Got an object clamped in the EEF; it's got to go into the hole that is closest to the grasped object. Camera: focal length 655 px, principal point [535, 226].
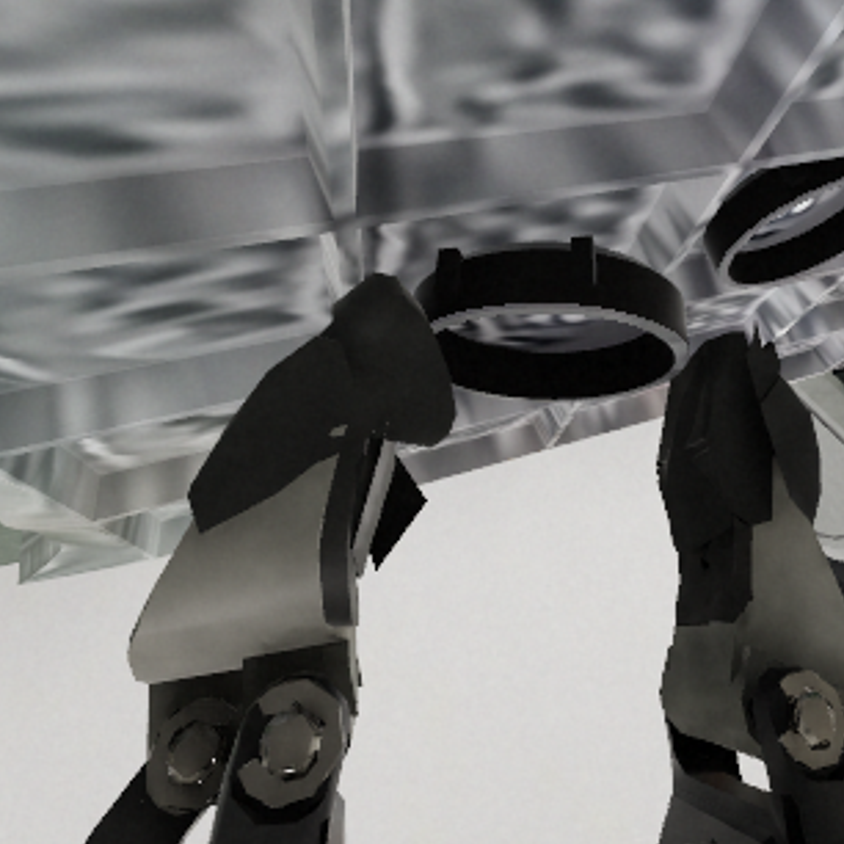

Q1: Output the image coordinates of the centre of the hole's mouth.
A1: [531, 281]
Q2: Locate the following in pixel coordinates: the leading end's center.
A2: [547, 298]
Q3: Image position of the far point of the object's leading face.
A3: [561, 342]
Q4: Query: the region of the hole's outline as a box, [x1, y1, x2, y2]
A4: [355, 172, 731, 371]
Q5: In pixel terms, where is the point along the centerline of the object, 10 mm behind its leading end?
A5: [546, 352]
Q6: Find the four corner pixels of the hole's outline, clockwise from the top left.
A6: [355, 228], [731, 172], [636, 312], [364, 371]
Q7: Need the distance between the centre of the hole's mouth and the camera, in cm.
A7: 13.0 cm
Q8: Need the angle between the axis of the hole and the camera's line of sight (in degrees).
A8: 64
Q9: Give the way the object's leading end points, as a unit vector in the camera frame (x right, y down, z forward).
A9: [0.02, -0.86, 0.51]
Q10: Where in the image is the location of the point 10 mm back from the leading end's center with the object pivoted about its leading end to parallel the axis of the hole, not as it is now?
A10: [565, 349]
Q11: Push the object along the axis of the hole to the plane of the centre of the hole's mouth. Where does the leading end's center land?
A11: [531, 254]
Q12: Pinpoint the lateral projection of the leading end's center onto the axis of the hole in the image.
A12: [545, 322]
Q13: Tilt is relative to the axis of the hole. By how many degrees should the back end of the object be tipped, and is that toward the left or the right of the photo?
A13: 19°, toward the right.
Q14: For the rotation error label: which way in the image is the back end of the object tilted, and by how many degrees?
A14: Left, 19°
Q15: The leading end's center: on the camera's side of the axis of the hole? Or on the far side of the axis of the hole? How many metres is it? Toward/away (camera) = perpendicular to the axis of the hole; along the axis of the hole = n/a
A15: 0.0107 m to the camera's side
